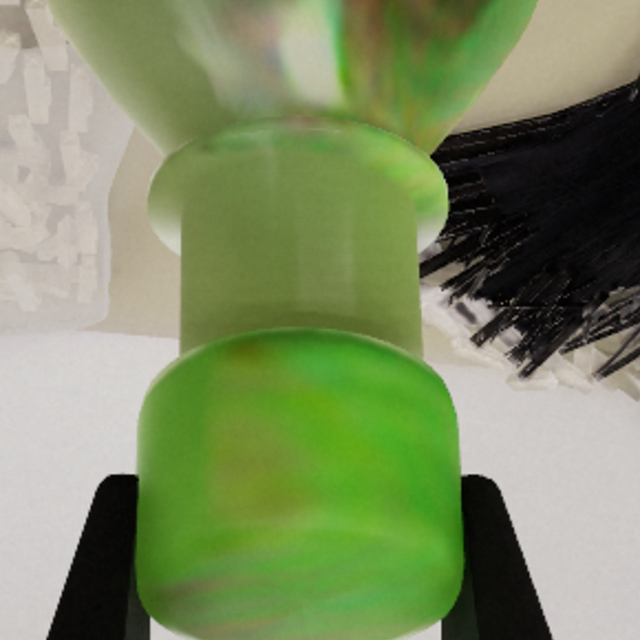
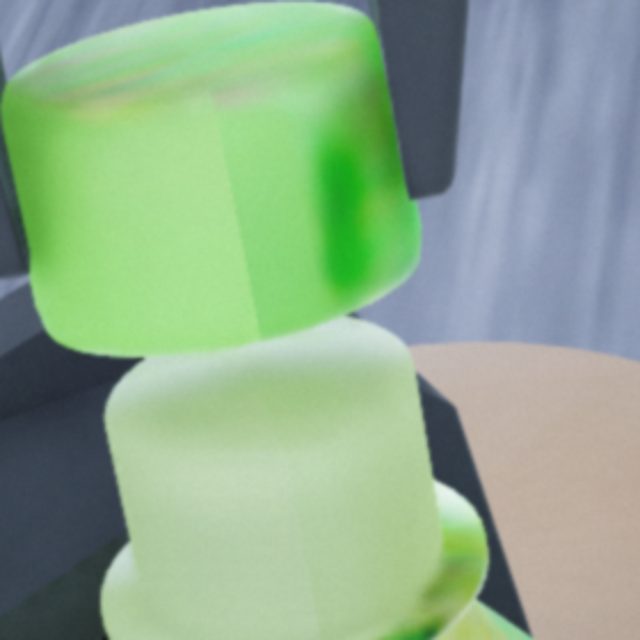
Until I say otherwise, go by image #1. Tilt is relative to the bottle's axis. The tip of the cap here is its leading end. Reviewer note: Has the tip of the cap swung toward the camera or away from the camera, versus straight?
The tip has swung 10° away from the camera.
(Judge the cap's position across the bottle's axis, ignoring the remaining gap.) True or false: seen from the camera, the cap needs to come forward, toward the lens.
False
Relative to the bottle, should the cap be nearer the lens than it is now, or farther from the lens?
Farther
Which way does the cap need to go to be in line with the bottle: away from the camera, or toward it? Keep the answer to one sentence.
It needs to go away from the camera.
